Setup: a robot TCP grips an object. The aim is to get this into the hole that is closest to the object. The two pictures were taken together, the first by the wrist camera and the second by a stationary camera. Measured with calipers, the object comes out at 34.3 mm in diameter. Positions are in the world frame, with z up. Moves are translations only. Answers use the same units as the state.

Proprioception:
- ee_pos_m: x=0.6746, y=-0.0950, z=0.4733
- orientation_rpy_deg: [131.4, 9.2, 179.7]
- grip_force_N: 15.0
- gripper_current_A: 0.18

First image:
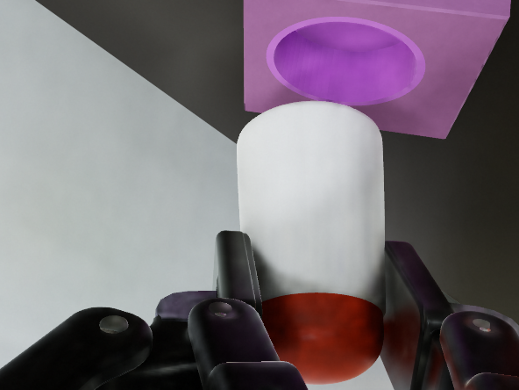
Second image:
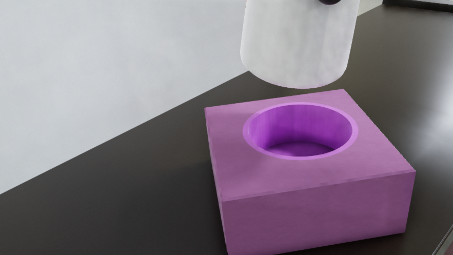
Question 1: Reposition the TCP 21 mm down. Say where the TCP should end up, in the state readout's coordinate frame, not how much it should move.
x=0.6746, y=-0.0950, z=0.4523
